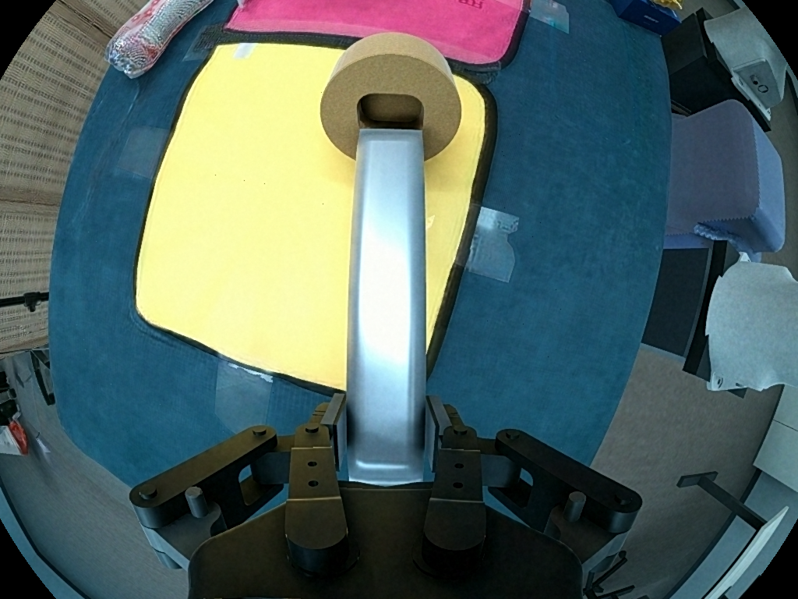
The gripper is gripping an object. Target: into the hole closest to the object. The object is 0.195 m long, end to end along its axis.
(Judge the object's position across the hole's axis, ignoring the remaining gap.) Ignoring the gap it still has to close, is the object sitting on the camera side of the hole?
No
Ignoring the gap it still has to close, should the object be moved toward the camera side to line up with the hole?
Yes
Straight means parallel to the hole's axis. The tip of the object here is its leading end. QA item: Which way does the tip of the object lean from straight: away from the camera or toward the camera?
The tip leans 18° toward the camera.
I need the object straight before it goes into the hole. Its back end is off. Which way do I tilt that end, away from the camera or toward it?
Toward the camera.
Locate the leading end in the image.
(391, 128)
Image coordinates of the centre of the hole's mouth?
(390, 116)
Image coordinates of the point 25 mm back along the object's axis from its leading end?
(390, 163)
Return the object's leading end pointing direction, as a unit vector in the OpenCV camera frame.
[0.01, -0.99, 0.14]
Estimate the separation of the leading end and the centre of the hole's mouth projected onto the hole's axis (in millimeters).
1.7 mm
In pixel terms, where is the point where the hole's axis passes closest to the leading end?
(390, 118)
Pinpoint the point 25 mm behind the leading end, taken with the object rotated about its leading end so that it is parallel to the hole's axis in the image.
(390, 154)
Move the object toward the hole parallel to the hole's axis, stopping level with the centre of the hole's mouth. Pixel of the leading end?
(391, 127)
